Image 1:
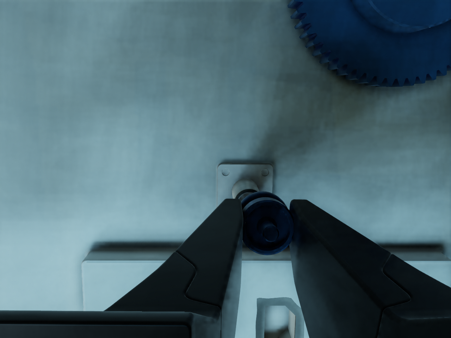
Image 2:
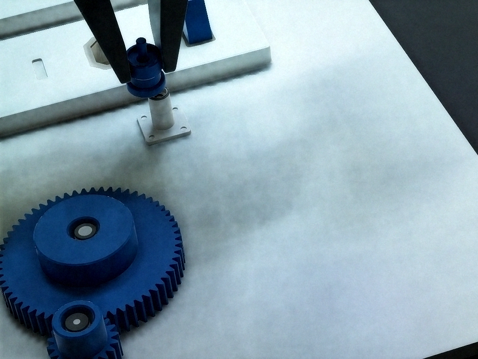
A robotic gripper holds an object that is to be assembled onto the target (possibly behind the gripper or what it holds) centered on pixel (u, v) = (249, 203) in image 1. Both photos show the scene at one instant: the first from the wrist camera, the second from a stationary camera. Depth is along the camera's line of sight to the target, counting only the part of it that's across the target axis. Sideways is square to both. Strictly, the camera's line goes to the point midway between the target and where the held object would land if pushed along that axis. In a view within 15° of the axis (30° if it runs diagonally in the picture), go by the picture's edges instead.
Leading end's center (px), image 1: [261, 217]
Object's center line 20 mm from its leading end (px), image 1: [269, 232]
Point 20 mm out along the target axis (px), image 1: [256, 226]
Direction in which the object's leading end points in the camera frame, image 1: [-0.01, -0.05, 1.00]
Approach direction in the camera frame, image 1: [-0.03, -0.18, 0.98]
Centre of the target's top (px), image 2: [158, 92]
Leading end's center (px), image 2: [146, 84]
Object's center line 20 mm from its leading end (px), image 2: [141, 45]
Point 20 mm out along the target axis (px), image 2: [150, 48]
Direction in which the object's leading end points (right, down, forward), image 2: [0.03, 0.66, 0.75]
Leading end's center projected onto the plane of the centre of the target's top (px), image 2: [147, 89]
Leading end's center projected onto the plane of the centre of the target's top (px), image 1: [260, 215]
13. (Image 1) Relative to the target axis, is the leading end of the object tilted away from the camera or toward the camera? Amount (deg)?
Away, 7 degrees
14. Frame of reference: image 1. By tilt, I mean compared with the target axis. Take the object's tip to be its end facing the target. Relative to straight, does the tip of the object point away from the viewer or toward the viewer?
away
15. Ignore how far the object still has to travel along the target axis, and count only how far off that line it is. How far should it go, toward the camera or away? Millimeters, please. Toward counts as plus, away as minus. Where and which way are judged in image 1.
+4 mm
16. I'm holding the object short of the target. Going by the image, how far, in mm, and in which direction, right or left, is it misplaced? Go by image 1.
2 mm, right
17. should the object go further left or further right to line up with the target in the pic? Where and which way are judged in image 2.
further right
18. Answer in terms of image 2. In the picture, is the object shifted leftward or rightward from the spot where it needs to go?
It's shifted leftward.
